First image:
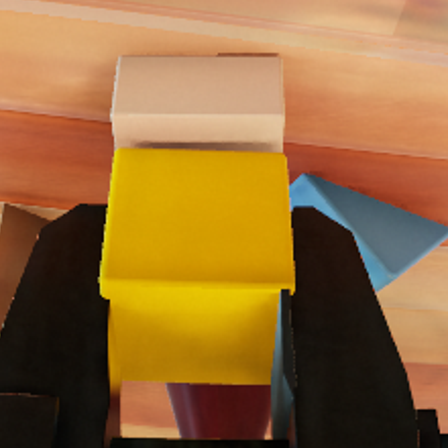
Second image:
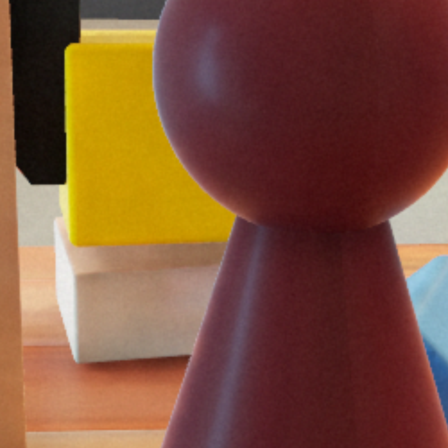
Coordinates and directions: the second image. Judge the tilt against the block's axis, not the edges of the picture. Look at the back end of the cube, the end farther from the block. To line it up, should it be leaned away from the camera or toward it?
Toward it

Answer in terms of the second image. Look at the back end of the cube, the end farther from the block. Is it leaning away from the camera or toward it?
Away

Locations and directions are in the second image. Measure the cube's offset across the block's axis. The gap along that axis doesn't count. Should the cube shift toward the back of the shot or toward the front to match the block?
Toward the back

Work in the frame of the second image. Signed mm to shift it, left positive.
1 mm

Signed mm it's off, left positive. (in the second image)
-1 mm
